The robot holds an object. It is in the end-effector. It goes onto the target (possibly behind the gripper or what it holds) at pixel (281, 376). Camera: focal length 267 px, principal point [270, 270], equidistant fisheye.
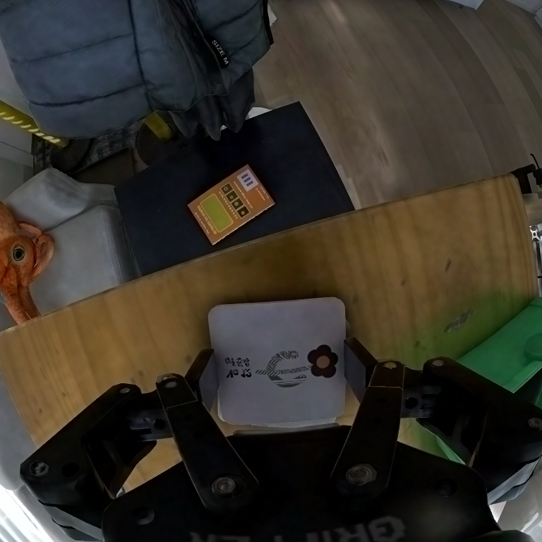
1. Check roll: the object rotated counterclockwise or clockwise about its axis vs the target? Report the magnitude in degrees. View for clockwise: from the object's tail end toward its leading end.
Counterclockwise, 9°
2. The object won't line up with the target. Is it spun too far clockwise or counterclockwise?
It's spun 9° too far counterclockwise.
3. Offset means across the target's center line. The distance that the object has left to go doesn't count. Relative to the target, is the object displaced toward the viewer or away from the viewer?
Toward the viewer
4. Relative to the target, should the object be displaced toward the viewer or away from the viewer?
Away from the viewer
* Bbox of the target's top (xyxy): [216, 307, 353, 429]
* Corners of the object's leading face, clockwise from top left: [208, 305], [342, 295], [343, 412], [224, 420]
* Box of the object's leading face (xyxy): [208, 295, 343, 420]
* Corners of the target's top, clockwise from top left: [220, 307], [353, 319], [333, 429], [216, 420]
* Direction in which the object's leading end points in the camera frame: [0.01, -0.05, 1.00]
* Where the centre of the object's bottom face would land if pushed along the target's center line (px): [280, 363]
